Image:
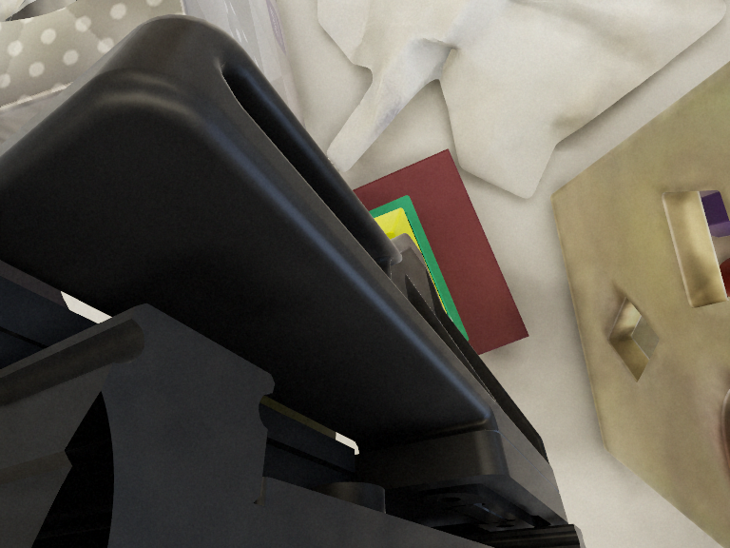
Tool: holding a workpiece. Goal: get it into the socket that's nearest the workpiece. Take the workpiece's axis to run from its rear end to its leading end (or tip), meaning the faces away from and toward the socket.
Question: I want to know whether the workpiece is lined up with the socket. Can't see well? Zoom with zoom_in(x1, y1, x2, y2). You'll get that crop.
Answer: zoom_in(260, 150, 510, 400)
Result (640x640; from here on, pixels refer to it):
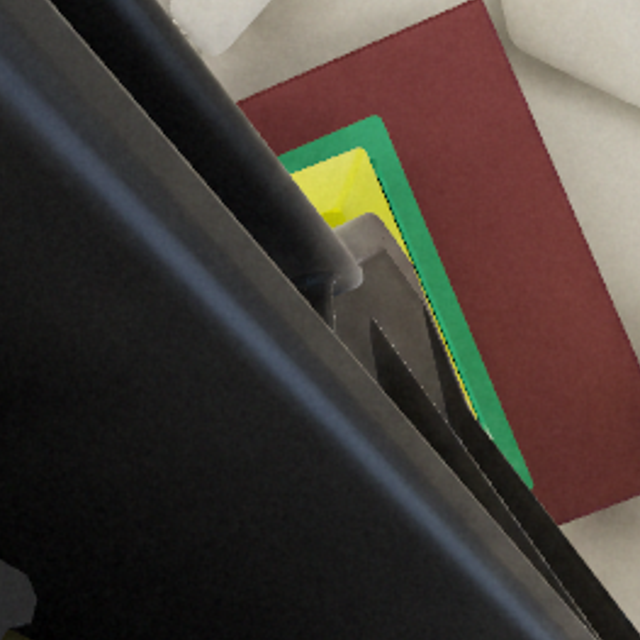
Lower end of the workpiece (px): [349, 341]
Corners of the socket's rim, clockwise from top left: [224, 220], [375, 156], [500, 458], [343, 519]
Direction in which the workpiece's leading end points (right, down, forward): [0.18, -0.41, 0.90]
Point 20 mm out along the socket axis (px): [354, 333]
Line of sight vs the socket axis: 3°
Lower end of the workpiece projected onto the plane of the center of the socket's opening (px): [356, 344]

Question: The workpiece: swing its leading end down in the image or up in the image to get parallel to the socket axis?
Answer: Down

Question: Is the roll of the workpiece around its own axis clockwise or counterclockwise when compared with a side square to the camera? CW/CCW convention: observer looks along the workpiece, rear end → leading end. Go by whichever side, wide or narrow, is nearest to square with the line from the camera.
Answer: Counterclockwise

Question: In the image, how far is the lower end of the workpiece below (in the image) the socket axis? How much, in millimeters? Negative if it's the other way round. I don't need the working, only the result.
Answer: 1.5

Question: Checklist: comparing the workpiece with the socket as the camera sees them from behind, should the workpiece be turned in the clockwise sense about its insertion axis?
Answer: No

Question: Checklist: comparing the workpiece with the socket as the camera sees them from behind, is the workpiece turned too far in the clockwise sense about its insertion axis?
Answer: Yes
